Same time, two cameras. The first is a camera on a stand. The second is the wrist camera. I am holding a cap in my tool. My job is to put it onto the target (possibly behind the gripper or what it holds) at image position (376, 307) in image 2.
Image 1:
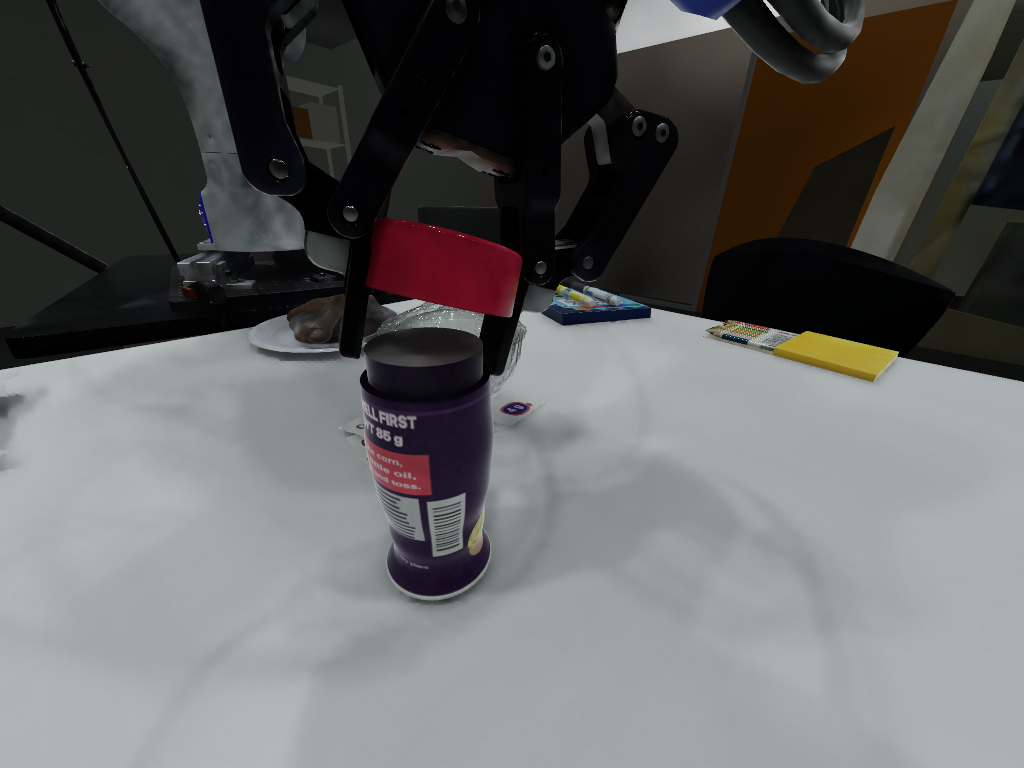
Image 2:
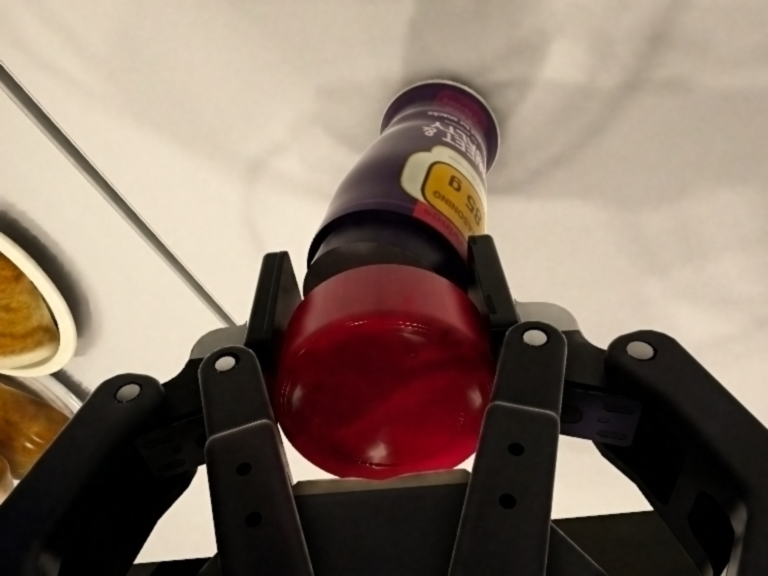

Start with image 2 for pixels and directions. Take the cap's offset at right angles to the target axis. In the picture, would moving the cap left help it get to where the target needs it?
Yes

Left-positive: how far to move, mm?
6.3 mm

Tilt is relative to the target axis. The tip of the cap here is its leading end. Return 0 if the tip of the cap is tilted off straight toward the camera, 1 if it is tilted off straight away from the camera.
1

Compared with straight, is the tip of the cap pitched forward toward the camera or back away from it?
The tip is pitched back away from the camera.

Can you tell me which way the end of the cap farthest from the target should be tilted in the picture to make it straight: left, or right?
Left

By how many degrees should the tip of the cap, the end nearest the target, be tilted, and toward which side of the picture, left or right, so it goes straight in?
11° to the right

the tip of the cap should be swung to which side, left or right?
right
